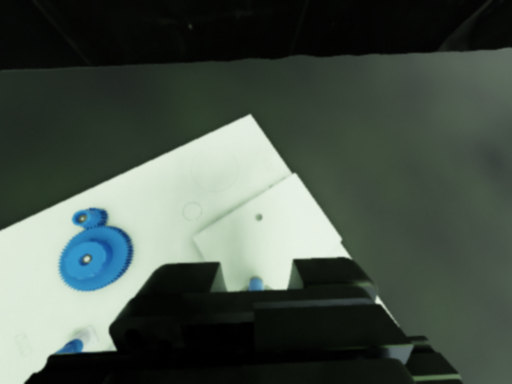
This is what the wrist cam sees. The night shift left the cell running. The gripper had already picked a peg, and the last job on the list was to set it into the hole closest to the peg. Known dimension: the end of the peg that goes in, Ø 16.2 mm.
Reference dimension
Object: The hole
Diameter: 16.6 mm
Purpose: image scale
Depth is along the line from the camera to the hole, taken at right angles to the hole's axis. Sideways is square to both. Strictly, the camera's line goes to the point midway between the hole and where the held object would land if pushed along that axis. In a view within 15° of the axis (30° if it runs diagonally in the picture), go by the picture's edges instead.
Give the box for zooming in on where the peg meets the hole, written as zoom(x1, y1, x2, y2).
zoom(210, 230, 310, 330)
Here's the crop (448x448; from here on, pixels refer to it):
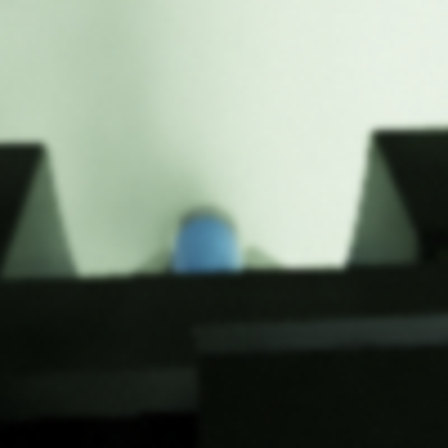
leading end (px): [206, 251]
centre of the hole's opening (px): [205, 242]
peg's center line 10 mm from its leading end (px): [206, 268]
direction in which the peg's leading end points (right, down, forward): [-0.01, 0.22, 0.98]
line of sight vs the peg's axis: 19°
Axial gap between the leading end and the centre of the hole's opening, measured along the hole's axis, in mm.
Can't tell exactly from this far: about 0 to 20 mm. A closer look would settle it.
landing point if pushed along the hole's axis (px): [203, 244]
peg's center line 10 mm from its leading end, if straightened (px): [212, 268]
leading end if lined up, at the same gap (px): [208, 250]
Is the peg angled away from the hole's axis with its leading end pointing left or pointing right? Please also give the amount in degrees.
right, 7°
